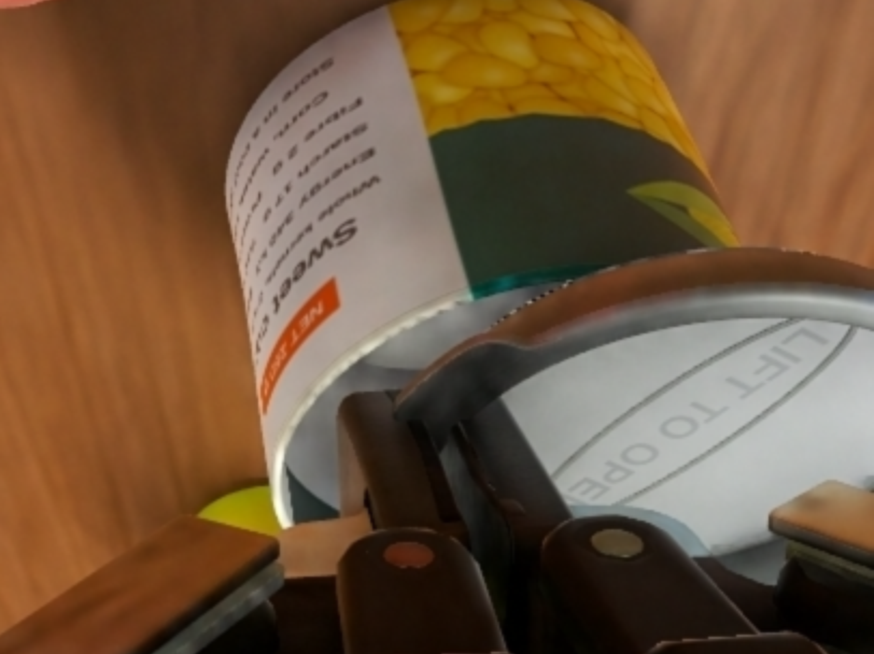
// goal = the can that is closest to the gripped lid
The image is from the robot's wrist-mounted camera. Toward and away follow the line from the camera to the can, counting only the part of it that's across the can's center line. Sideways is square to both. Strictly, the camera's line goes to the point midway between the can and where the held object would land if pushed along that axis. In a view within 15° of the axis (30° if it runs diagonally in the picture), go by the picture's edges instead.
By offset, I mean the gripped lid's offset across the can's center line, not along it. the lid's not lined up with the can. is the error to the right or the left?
to the right

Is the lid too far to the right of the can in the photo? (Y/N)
Y

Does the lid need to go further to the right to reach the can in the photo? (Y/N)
N

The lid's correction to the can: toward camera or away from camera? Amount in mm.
Away from camera, 6.0 mm.

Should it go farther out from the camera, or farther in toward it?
Farther out from the camera, 6.0 mm.

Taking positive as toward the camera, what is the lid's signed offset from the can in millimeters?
+6.0 mm

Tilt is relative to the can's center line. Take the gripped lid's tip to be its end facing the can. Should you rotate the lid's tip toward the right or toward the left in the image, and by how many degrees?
Toward the left, 7°

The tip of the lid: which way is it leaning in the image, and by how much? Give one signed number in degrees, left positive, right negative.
-7°

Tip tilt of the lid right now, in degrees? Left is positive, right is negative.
-7°
